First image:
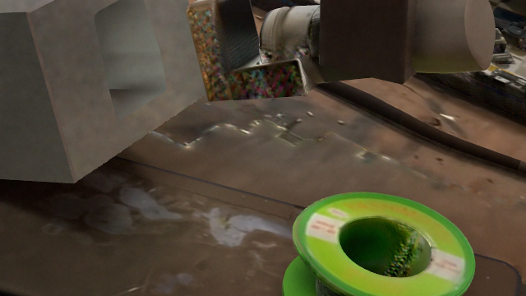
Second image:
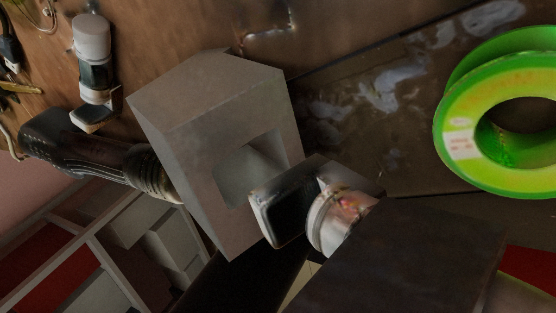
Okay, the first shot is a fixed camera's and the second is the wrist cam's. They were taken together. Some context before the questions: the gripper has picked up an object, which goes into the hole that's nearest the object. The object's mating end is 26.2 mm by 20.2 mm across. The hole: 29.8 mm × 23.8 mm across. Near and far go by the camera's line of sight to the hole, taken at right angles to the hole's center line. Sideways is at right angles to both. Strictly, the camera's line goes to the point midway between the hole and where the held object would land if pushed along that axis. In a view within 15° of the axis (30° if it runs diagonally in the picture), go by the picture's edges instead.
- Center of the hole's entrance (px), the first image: (130, 53)
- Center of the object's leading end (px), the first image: (209, 44)
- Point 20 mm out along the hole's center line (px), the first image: (189, 52)
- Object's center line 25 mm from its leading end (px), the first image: (292, 35)
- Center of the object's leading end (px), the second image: (287, 194)
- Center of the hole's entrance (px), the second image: (253, 169)
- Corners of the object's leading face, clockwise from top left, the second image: (244, 191), (313, 151), (325, 196), (262, 236)
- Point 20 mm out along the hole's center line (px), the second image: (284, 193)
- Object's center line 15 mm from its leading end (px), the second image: (316, 215)
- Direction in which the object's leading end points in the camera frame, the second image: [-0.50, -0.30, 0.81]
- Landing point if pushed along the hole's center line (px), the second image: (248, 165)
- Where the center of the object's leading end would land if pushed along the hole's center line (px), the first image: (136, 45)
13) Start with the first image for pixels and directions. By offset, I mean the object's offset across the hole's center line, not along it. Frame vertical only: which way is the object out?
Toward the top
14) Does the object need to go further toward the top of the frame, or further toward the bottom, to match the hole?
Further toward the bottom
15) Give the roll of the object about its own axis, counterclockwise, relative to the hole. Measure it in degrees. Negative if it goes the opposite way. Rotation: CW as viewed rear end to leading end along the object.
-2
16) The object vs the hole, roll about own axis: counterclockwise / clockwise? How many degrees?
Clockwise, 2 degrees
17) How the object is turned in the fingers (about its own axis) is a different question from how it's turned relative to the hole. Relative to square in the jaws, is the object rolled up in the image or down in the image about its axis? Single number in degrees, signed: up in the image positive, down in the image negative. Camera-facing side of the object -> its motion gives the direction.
+1
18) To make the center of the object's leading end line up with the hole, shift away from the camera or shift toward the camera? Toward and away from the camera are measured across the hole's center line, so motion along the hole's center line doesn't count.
Toward
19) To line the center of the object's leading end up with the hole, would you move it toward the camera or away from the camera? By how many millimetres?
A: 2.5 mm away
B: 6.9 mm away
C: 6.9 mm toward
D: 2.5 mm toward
D
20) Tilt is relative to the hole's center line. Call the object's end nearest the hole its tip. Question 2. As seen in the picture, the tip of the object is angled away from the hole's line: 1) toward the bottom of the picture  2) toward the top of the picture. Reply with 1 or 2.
1
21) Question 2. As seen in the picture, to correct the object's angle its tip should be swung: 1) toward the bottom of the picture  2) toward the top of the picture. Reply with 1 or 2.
2
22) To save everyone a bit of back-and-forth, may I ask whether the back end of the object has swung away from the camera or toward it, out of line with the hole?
Away
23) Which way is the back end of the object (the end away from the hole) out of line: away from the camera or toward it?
Away from the camera
